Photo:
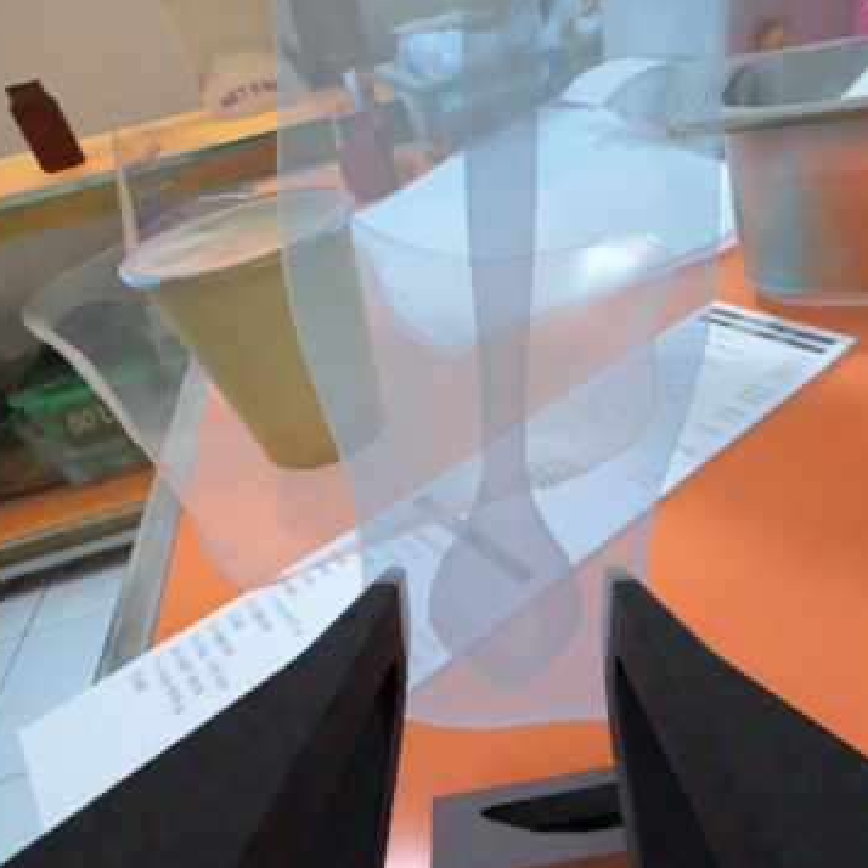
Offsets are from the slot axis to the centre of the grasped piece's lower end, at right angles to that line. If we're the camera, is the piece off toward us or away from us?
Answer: away from us

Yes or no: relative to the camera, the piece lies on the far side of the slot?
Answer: Yes

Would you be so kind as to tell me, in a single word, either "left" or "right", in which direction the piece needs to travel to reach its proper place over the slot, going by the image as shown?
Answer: right

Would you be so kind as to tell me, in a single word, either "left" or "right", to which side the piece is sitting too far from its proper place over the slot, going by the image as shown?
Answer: left

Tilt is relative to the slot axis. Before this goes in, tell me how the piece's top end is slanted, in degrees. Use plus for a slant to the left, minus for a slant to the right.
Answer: -11°

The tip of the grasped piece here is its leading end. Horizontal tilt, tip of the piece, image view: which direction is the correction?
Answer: Right

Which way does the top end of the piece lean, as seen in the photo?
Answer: Right
